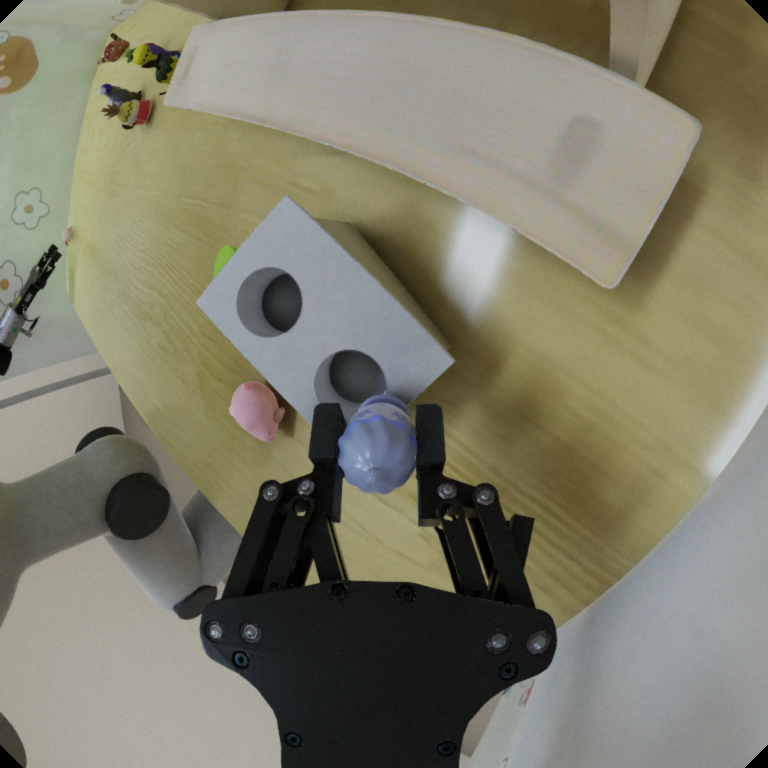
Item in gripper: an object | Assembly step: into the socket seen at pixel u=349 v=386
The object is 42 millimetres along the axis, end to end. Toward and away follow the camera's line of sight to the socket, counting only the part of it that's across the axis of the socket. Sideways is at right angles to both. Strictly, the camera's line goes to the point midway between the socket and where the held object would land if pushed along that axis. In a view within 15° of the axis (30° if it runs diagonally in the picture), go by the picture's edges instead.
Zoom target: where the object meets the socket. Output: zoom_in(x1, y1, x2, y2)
zoom_in(280, 330, 480, 530)
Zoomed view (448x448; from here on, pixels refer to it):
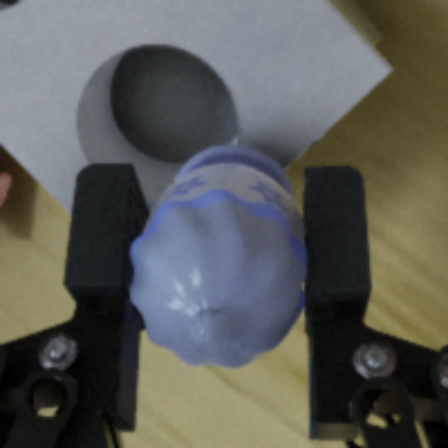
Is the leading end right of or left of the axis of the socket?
right
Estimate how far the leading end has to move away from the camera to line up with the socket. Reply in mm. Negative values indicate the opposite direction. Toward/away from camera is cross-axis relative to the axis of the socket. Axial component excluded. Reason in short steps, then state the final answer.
Leading end at (232, 202), socket at (156, 125)
Gap along the axis ≈ 2.9 mm
Pushed straight in, it lands at (234, 197)
Its miss has a component of 31.4 px farther from the camera
Scale that way ≈ 5.9 px/mm
Offset = 31.4 / 5.9 = 5.3 mm
Final answer: -5.3
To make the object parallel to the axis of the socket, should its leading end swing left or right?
right
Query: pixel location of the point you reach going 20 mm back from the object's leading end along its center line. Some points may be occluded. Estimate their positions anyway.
(222, 255)
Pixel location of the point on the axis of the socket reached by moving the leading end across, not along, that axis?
(153, 129)
